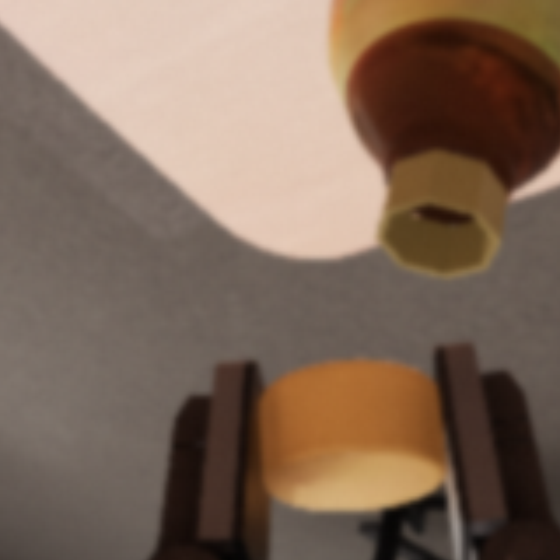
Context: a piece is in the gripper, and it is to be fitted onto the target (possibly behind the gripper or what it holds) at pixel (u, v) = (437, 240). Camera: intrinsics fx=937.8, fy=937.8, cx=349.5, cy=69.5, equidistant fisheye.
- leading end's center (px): (349, 397)
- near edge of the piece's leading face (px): (356, 356)
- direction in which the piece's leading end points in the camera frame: [-0.06, -0.70, 0.71]
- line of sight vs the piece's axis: 65°
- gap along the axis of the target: 40 mm
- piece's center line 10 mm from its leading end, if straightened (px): (337, 448)
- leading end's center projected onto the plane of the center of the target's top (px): (390, 220)
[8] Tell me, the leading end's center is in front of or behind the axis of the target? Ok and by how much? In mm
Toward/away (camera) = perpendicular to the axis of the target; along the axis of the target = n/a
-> in front, 3 mm
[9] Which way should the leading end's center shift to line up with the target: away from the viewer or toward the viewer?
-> away
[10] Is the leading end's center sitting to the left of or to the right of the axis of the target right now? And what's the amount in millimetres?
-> left, 10 mm
